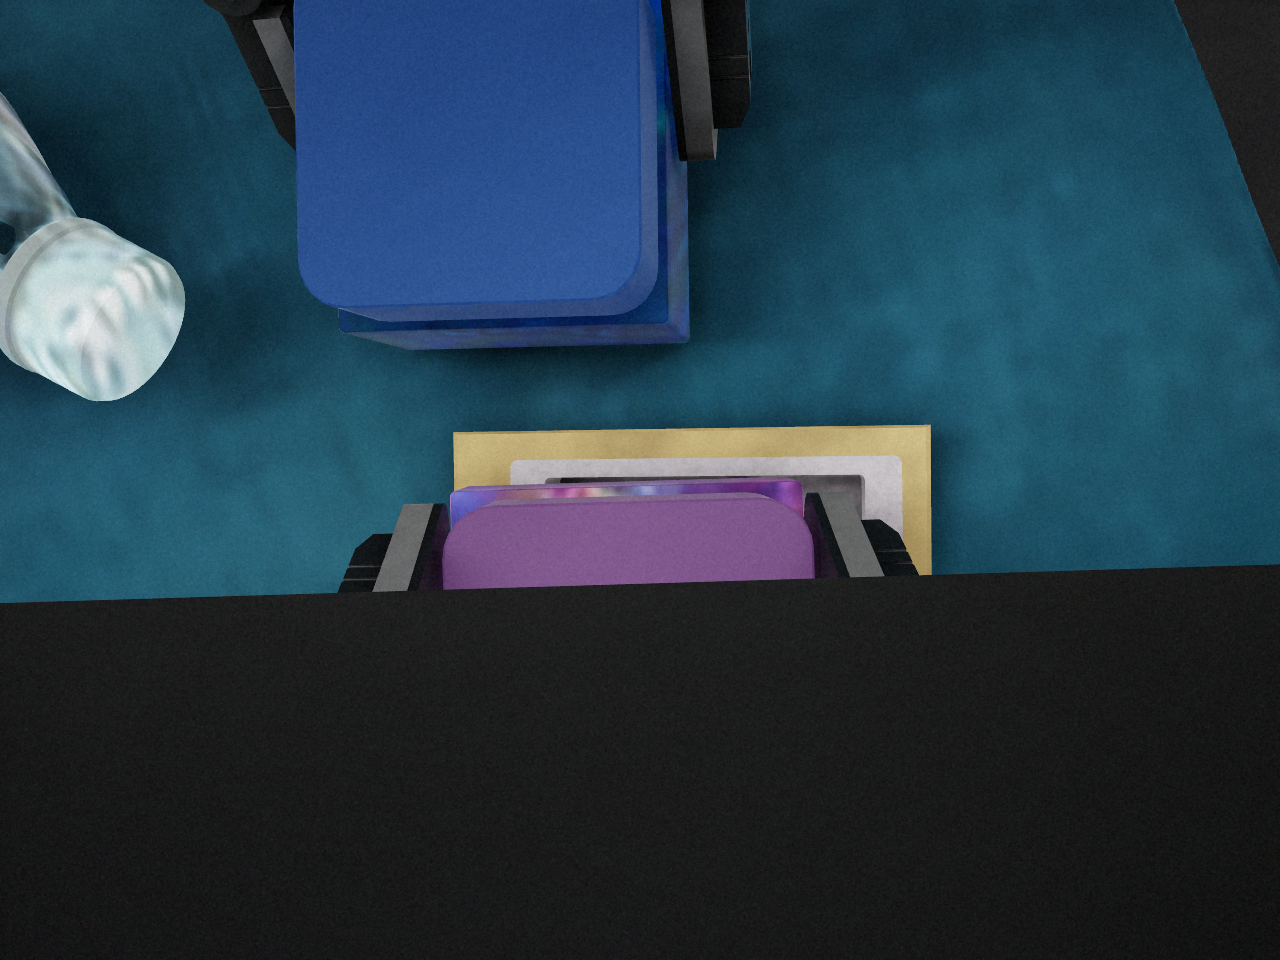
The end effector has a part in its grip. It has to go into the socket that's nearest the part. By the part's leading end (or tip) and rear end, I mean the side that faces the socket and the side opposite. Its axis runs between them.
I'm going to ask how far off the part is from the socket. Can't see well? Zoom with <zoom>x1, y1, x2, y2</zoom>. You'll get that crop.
<zoom>310, 220, 1020, 930</zoom>
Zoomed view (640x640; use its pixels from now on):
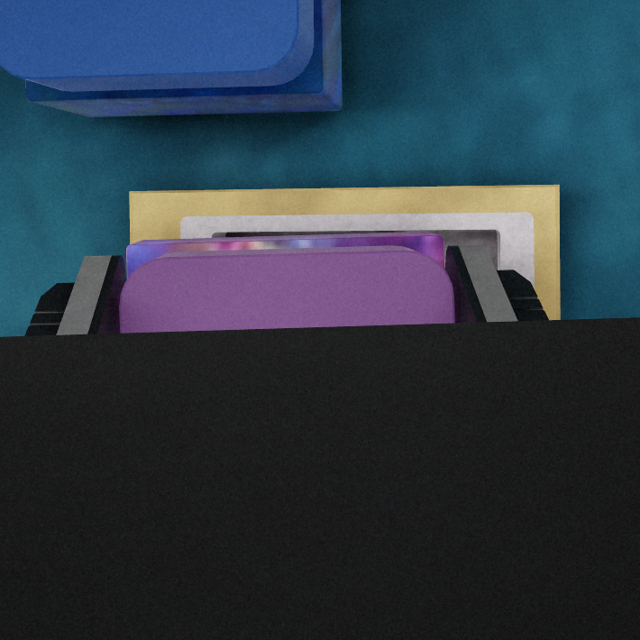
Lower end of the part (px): (286, 309)
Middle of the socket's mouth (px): (353, 305)
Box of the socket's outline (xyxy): [210, 229, 501, 381]
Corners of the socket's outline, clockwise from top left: (210, 232), (500, 229), (501, 381), (213, 377)
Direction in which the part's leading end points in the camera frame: [-0.01, -0.03, 1.00]
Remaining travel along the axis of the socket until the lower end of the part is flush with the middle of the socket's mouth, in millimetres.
Can't tell exactly from nearly end-on: about 2 to 25 mm. A side view would settle it.
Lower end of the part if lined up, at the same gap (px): (350, 308)
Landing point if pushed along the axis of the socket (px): (292, 306)
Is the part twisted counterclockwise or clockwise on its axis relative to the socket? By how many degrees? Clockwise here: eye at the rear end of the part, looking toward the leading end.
1° counterclockwise
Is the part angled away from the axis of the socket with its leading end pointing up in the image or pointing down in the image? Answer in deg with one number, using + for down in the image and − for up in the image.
0
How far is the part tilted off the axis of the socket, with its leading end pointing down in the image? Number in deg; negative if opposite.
0
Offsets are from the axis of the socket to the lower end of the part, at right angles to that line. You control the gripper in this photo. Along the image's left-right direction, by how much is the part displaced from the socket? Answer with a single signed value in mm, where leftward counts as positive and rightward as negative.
+13.5 mm
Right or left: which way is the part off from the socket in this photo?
It's off to the left.
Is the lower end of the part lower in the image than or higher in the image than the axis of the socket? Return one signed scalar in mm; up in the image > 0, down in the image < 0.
-0.4
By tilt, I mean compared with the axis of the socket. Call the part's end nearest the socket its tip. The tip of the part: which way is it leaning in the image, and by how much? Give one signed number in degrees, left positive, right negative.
9°
